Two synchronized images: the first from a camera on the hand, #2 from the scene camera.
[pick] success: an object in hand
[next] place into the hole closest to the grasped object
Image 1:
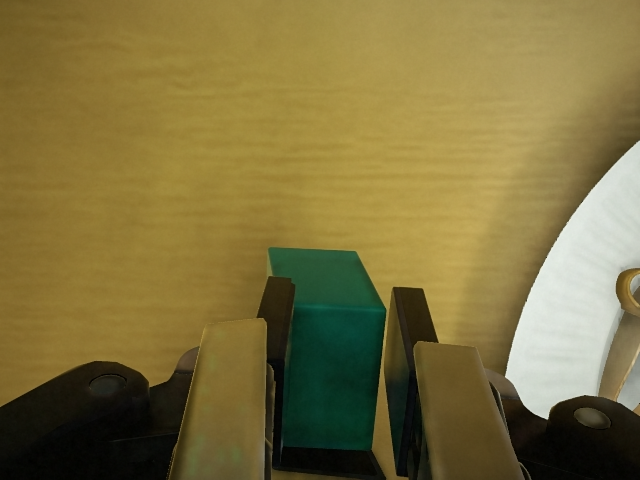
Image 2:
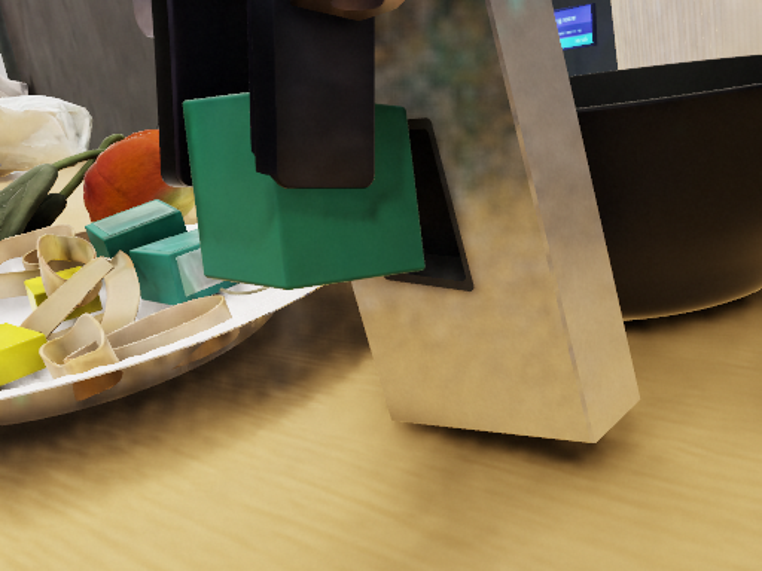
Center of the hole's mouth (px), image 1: [317, 439]
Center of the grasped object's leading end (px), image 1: [312, 407]
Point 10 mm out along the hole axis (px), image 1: [321, 401]
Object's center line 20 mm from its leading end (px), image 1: [315, 333]
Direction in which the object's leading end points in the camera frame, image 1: [-0.03, 0.93, 0.36]
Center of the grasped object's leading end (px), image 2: [373, 188]
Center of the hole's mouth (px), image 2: [405, 205]
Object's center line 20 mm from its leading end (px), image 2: [299, 185]
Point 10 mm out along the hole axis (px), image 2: [373, 216]
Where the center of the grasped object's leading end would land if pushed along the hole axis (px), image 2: [408, 177]
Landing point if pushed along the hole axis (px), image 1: [308, 449]
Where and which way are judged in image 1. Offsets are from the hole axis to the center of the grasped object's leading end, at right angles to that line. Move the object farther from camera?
Yes
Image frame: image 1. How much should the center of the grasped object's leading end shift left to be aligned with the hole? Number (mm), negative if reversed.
-2
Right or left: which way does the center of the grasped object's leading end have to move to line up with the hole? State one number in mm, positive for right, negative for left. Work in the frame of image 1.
2
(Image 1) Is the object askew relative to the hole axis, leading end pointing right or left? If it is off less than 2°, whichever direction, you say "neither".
Right
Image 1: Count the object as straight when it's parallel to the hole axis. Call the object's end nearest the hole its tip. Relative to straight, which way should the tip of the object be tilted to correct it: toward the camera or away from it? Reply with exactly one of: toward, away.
toward
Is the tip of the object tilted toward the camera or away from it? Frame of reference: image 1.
away
